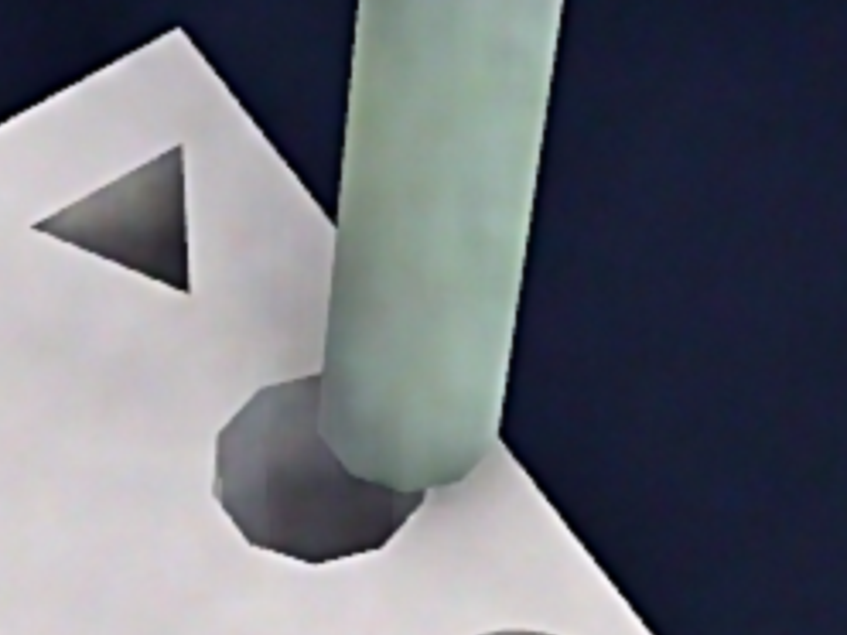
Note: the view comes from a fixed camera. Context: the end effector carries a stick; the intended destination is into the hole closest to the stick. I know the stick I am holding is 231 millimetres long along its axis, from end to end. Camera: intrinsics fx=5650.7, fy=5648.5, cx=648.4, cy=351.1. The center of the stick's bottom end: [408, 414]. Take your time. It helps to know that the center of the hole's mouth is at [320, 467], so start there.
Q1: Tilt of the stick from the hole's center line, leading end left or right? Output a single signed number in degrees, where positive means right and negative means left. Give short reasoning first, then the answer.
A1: Leading end at [408, 414]
30 mm back along its center line: [439, 161]
If it were straight, that would be at [404, 183]
The difference has a component of 36.1 px right
At about 15.42 px/mm, that's 36.1 / 15.42 = 2.3 mm
Its rear end leans asin(2.3 / 30) = 4° that way, so its leading end points left
Final answer: -4
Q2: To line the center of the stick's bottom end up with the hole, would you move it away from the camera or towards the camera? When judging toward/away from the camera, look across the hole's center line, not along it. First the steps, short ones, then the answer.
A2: Leading end at [408, 414], hole at [320, 467]
Gap along the axis ≈ 1.6 mm
Pushed straight in, it lands at [408, 425]
Its miss has a component of 38.9 px away from the camera
Scale that way ≈ 12.53 px/mm
Offset = 38.9 / 12.53 = 3.1 mm
Final answer: Towards
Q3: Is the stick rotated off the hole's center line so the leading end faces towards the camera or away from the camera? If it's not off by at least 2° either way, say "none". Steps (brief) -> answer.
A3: If it were straight, the stick would be seen about 30° from end-on
It's seen about 34° from end-on
Its rear end leans 34 - 30 = 4° away from the camera, so its leading end points towards the camera
Final answer: Towards
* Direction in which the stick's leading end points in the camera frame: [-0.10, 0.56, 0.82]
